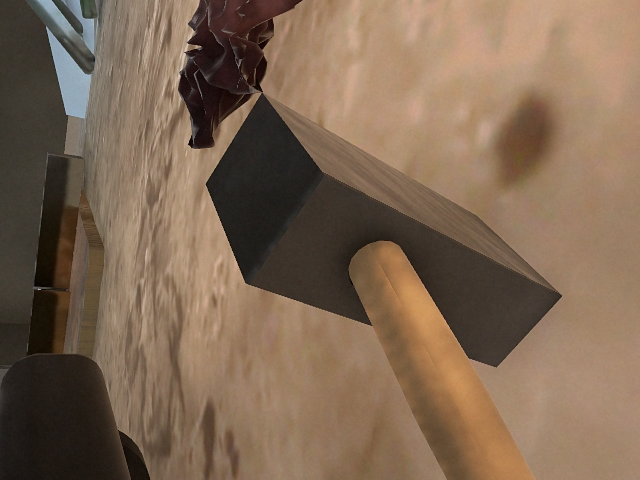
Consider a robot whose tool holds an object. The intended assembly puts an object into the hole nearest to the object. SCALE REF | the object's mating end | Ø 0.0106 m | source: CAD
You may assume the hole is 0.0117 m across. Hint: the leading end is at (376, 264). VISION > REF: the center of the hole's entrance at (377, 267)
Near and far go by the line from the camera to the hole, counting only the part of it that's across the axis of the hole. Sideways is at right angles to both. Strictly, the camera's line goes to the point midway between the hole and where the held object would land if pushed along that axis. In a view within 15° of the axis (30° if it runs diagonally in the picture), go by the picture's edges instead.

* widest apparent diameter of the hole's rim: 63 px
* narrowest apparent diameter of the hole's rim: 44 px
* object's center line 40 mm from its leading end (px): (478, 454)
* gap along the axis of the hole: 0.24 cm
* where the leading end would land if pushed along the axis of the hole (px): (371, 257)
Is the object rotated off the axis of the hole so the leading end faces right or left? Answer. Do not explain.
right
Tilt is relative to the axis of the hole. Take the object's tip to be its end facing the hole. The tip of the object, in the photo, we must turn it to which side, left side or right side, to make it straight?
left
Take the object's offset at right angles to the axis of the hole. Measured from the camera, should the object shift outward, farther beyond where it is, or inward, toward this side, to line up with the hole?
Outward
